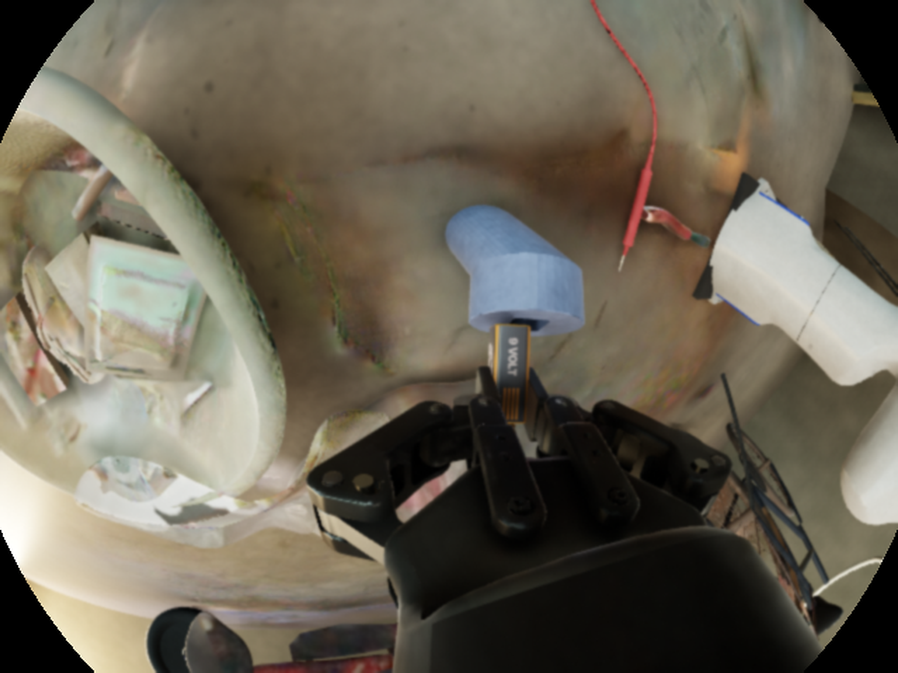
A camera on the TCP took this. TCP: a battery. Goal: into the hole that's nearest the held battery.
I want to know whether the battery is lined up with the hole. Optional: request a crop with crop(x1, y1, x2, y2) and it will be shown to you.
crop(410, 270, 600, 460)
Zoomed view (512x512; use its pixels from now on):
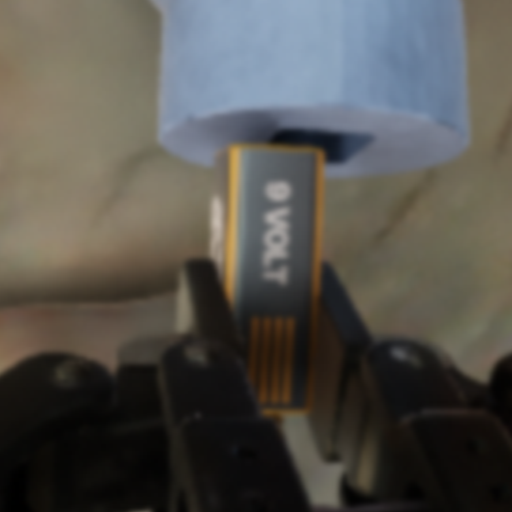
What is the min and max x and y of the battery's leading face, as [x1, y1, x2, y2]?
[211, 143, 328, 157]
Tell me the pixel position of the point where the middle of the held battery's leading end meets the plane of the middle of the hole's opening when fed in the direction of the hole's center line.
[266, 135]
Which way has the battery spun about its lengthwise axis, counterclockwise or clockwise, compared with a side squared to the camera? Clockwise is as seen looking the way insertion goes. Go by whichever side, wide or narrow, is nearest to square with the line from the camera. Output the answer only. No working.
clockwise
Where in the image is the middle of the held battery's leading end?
[266, 151]
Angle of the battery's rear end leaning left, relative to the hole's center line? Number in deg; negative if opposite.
0
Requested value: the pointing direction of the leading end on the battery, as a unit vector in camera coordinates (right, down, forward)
[0.04, -1.00, 0.04]
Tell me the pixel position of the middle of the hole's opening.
[313, 148]
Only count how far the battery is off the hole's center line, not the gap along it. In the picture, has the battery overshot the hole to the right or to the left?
It has overshot to the left.
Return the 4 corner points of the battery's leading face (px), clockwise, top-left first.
[211, 153], [229, 143], [328, 147], [296, 157]
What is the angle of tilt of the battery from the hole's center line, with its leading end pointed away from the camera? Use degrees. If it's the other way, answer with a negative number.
-8
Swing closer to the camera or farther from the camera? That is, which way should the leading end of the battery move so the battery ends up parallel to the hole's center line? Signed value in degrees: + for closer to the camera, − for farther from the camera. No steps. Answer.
-8
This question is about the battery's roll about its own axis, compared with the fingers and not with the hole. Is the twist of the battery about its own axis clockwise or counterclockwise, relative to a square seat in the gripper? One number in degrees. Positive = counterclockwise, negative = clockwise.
1
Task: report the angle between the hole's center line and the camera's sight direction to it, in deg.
77°
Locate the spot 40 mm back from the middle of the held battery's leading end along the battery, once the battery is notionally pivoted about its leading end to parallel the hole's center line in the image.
[257, 375]
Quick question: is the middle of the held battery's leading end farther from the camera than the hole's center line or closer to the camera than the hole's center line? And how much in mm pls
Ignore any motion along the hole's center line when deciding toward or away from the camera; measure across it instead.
Hard to tell from this view: somewhere between 20.0 mm closer and 6.0 mm closer. I'd look again from closer, or from another side.
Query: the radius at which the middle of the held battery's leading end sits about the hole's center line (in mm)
13.1 mm
